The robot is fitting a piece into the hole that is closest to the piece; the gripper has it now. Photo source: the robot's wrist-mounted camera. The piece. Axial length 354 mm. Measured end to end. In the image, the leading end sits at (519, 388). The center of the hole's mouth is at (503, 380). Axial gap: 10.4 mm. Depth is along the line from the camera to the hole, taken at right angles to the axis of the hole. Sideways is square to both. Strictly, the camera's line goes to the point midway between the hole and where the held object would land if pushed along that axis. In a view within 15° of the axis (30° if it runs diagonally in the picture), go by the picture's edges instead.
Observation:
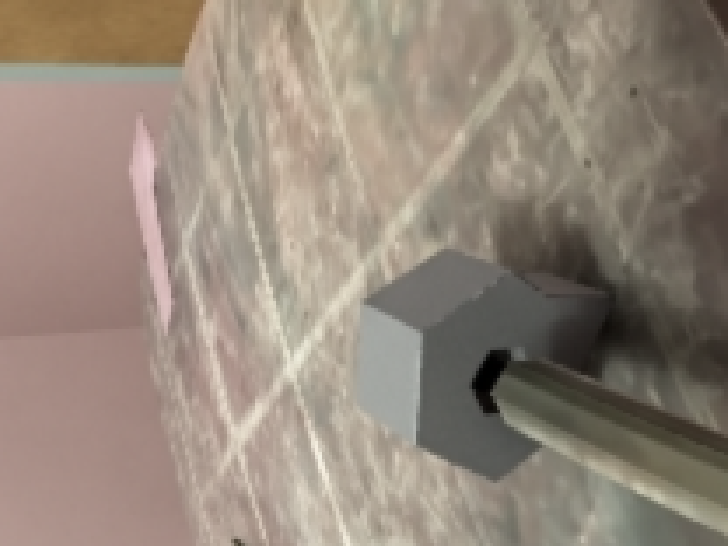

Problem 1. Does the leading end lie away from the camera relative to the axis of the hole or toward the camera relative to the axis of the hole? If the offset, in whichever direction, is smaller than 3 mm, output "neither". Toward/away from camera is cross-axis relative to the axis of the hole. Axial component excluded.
neither
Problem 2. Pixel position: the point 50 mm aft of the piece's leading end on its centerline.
(636, 443)
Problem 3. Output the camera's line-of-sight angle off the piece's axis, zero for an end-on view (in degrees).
41°
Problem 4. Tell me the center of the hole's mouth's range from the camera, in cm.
29.8 cm
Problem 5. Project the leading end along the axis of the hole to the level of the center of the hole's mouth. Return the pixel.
(499, 378)
